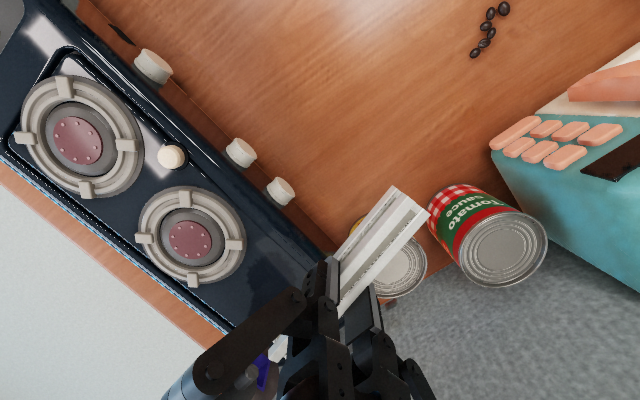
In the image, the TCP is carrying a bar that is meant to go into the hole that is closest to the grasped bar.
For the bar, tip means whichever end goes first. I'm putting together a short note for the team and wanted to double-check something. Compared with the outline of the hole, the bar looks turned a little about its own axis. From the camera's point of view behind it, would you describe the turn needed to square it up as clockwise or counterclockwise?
Clockwise

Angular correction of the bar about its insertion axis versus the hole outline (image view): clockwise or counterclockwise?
clockwise

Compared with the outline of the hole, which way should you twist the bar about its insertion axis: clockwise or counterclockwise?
Twist it clockwise.

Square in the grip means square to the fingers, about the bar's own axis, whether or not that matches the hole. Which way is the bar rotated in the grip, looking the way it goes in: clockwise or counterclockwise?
counterclockwise

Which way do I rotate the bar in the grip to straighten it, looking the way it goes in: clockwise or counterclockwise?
clockwise

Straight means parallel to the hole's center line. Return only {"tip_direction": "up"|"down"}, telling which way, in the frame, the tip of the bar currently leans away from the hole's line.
{"tip_direction": "down"}

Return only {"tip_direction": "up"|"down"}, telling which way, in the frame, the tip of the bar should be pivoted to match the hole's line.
{"tip_direction": "up"}

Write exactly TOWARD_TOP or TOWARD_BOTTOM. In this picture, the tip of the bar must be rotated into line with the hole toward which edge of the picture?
TOWARD_TOP

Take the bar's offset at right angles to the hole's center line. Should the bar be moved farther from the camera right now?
Yes

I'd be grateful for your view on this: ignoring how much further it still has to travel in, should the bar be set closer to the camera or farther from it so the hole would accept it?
farther

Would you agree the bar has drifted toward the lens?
Yes

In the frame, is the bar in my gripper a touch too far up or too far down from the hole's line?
down

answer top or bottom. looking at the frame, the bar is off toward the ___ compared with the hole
bottom
